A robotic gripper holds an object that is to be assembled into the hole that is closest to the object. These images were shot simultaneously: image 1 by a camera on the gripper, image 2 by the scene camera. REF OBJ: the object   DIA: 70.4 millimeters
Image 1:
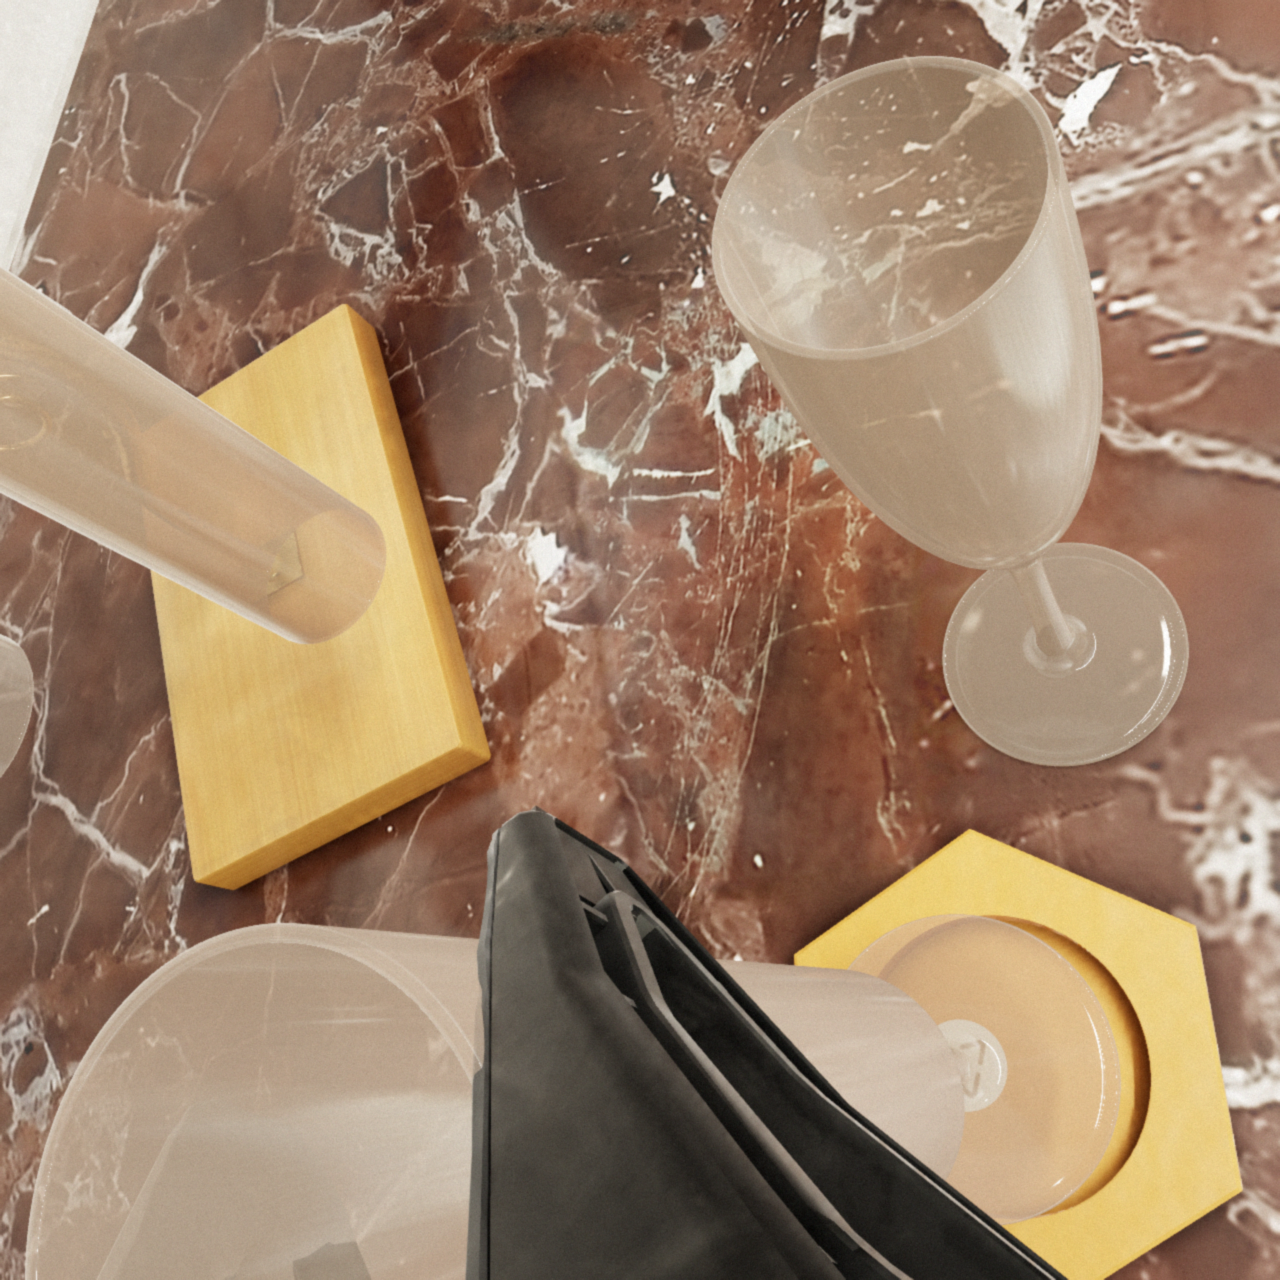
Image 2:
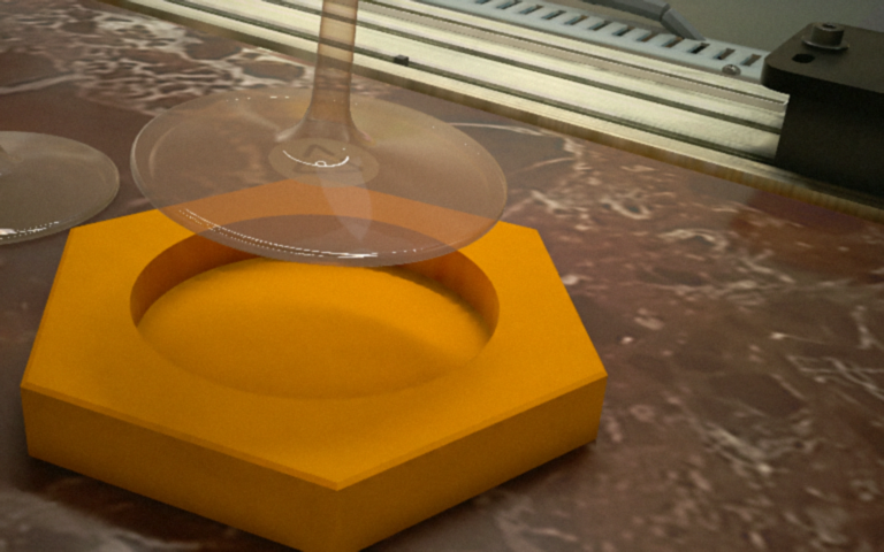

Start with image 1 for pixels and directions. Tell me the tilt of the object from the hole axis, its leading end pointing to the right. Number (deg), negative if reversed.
1
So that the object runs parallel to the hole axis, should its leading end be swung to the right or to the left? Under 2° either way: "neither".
neither
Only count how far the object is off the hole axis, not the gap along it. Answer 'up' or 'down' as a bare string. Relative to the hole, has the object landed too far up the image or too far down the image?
down
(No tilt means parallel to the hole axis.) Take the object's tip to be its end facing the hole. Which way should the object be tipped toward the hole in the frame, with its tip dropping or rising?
dropping
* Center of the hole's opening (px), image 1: (995, 1061)
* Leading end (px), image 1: (963, 1064)
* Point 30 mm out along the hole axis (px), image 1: (973, 1056)
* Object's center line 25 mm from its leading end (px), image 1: (941, 1070)
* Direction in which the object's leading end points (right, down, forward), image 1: [0.43, 0.25, 0.87]
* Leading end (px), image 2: (323, 170)
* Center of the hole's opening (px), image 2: (318, 293)
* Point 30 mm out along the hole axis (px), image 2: (322, 158)
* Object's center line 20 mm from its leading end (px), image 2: (333, 71)
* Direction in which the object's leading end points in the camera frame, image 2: [-0.15, 0.85, 0.51]
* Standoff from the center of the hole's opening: 28.7 mm
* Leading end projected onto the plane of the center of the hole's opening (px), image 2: (319, 301)
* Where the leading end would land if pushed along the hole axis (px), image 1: (985, 1068)
